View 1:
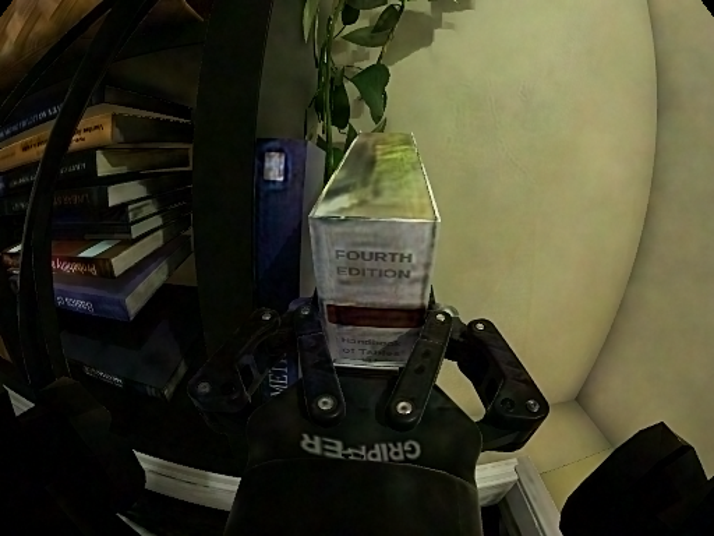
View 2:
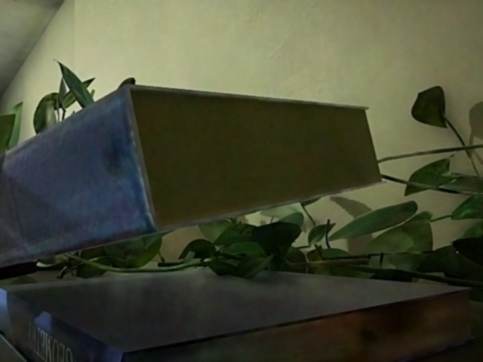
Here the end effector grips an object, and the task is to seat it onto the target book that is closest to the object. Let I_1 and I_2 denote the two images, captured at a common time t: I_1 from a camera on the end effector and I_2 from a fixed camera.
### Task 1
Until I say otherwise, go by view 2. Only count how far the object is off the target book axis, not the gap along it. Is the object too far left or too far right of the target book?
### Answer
left
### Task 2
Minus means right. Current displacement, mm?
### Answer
27.5 mm
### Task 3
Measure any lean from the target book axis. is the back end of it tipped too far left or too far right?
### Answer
left
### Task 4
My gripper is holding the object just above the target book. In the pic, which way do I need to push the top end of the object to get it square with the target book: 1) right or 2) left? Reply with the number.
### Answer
1
